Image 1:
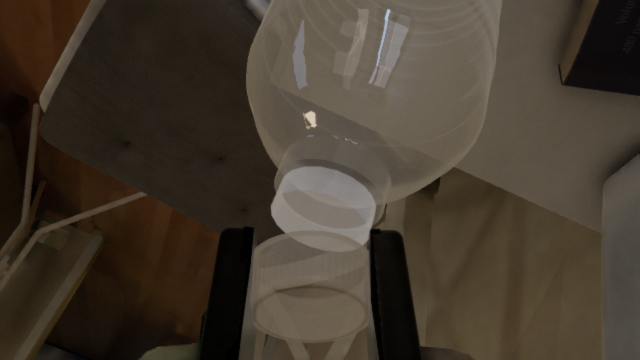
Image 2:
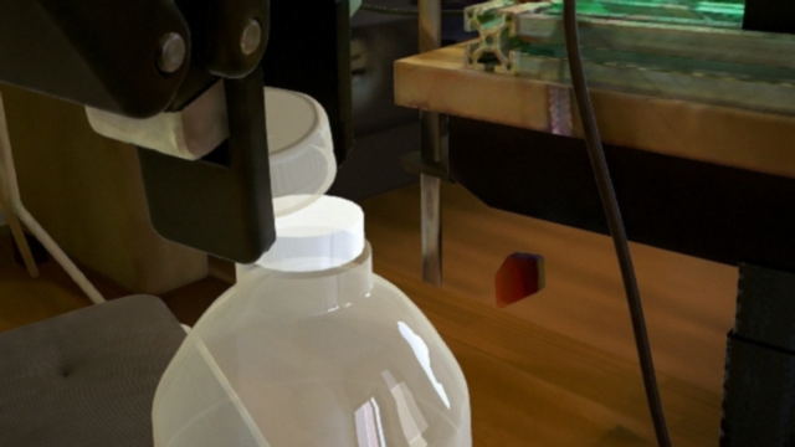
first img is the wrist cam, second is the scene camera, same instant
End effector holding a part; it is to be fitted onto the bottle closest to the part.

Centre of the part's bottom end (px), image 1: (311, 268)
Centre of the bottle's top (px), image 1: (319, 223)
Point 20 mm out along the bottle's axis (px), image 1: (289, 308)
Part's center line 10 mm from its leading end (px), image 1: (310, 309)
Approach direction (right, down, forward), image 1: [0.28, -0.75, 0.60]
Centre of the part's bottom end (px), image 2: (260, 175)
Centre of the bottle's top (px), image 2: (303, 214)
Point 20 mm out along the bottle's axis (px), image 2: (298, 106)
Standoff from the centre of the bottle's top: 6.2 mm
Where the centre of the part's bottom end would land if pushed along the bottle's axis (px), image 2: (262, 207)
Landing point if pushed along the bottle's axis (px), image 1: (319, 244)
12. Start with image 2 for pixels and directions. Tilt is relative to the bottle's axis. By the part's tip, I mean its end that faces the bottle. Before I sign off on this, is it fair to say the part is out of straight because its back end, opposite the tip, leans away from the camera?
No
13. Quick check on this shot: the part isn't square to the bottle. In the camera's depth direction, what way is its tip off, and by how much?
Away from the camera, 15.9°
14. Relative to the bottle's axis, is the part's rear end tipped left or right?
Left
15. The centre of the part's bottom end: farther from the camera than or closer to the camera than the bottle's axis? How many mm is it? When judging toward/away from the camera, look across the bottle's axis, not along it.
Farther, 4.5 mm
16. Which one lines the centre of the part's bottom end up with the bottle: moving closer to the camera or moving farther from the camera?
Closer
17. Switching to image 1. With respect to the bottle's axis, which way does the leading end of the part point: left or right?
Left
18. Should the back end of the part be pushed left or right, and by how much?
Left, 15.2°
